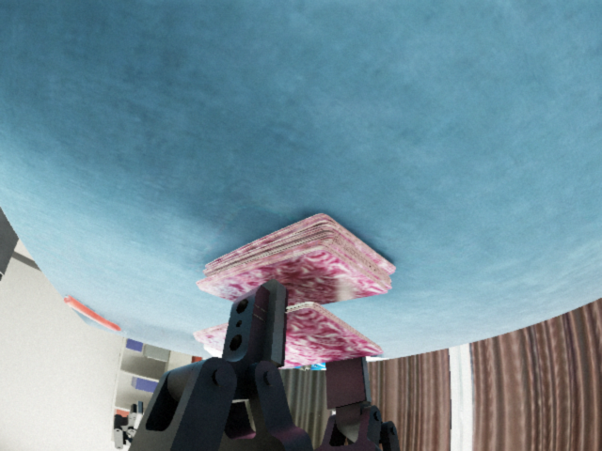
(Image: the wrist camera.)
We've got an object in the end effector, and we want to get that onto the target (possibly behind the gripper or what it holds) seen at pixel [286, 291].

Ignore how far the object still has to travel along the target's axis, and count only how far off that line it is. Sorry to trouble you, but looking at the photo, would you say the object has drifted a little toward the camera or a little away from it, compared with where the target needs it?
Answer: away
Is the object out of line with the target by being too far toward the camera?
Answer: No
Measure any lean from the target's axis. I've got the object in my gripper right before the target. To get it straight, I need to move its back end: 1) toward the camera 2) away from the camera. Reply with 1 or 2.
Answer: 2
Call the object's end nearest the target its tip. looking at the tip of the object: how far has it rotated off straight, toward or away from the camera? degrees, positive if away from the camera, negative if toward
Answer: +11°
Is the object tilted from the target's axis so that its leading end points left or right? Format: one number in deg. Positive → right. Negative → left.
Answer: 5
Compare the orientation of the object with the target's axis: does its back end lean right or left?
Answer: left
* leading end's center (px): (283, 342)
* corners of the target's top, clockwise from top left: (194, 286), (322, 244), (391, 290), (268, 314)
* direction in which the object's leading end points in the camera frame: [0.13, -0.72, 0.69]
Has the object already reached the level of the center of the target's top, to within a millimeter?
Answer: no
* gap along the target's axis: 25.2 mm
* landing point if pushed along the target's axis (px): (287, 296)
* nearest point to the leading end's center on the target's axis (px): (283, 339)
